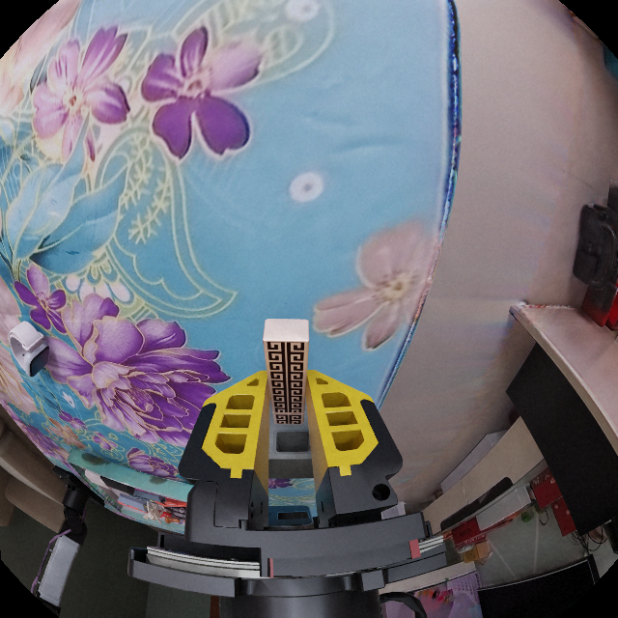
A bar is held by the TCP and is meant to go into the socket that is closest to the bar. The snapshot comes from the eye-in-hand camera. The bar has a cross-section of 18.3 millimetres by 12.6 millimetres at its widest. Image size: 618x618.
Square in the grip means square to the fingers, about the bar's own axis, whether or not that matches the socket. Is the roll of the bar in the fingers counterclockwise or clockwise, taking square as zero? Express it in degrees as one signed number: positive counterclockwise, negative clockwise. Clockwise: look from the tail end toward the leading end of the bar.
-3
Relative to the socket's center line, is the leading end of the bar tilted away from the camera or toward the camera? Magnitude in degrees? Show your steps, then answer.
If it were straight, the bar would be seen about 35° from end-on
It's seen about 25° from end-on
Its tail end leans 35 - 25 = 10° toward the camera, so its leading end points away from the camera
Final answer: 10 deg away
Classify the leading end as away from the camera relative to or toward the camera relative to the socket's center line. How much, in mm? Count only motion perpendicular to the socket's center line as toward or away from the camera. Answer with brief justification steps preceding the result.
Leading end at [288, 416], socket at [292, 441]
Gap along the axis ≈ 20.1 mm
Pushed straight in, it lands at [289, 432]
Its miss has a component of 9.0 px away from the camera
Scale that way ≈ 1.23 px/mm
Offset = 9.0 / 1.23 = 7.3 mm
Final answer: 7.3 mm away
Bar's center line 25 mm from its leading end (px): [288, 397]
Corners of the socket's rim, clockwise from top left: [276, 431], [308, 431], [309, 451], [276, 452]
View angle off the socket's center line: 30 deg
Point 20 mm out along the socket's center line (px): [292, 425]
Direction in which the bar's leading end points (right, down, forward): [-0.04, 0.74, 0.67]
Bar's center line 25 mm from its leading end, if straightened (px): [287, 391]
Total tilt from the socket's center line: 10 deg
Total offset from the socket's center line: 7.5 mm
